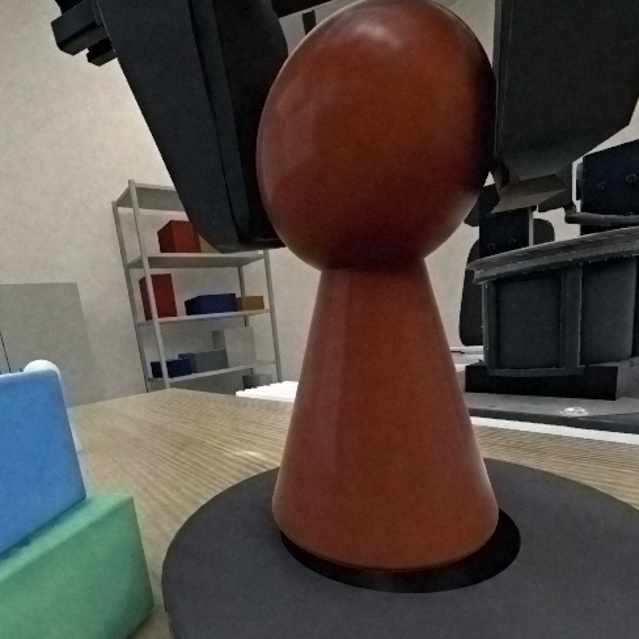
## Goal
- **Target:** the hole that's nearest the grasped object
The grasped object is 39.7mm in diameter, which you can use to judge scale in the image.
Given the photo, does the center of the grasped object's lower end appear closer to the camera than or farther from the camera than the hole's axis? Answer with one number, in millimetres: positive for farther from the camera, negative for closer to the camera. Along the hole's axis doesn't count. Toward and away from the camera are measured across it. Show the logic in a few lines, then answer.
Lower end at (376, 503), hole at (389, 520)
Gap along the axis ≈ 4.2 mm
Pushed straight in, it lands at (377, 523)
Its miss has a component of 2.7 px closer to the camera
Scale that way ≈ 2.52 px/mm
Offset = 2.7 / 2.52 = 1.1 mm
Answer: -1.1
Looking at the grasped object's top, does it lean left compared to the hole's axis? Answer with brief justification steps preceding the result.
Lower end at (376, 503)
50 mm back along its center line: (369, 211)
If it were straight, that would be at (360, 219)
The difference has a component of 10.1 px right
At about 6.75 px/mm, that's 10.1 / 6.75 = 1.5 mm
Its top leans asin(1.5 / 50) = 2° that way, so its lower end points left
Answer: No
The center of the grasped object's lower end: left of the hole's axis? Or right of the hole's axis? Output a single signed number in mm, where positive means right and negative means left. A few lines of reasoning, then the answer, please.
Lower end at (376, 503), hole at (389, 520)
Gap along the axis ≈ 4.2 mm
Pushed straight in, it lands at (377, 523)
Its miss has a component of 11.8 px left
Scale that way ≈ 5.4 px/mm
Offset = 11.8 / 5.4 = 2.2 mm
Answer: -2.2
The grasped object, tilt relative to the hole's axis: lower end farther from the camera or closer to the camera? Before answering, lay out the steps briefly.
If it were straight, the grasped object would be seen about 64° from end-on
It's seen about 58° from end-on
Its top leans 64 - 58 = 6° closer to the camera, so its lower end points farther from the camera
Answer: Farther
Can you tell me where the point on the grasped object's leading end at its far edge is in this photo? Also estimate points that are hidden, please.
(375, 458)
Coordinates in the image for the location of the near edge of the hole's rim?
(395, 592)
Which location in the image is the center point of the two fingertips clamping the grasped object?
(374, 240)
